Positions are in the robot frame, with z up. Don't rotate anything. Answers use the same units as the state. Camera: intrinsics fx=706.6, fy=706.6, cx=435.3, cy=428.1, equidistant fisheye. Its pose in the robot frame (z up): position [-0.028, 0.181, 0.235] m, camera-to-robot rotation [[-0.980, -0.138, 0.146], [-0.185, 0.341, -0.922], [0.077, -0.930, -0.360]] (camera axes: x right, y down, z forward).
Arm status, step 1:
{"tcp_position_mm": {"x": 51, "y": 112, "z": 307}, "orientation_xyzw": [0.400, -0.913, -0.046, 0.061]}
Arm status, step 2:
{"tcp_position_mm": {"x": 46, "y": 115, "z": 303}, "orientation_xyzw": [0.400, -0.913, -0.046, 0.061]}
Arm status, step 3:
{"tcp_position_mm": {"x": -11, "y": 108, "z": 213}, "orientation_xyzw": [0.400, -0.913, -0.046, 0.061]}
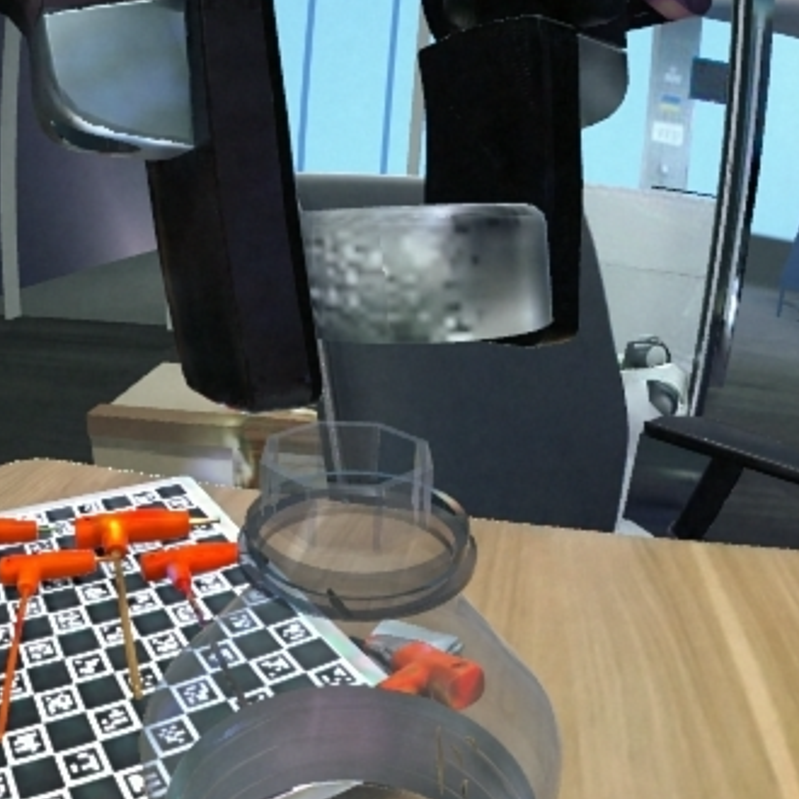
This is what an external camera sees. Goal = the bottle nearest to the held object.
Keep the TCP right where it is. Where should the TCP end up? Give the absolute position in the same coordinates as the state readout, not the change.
{"x": -11, "y": 108, "z": 213}
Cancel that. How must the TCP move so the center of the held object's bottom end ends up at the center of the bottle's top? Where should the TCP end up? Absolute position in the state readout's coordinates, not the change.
{"x": -2, "y": 103, "z": 195}
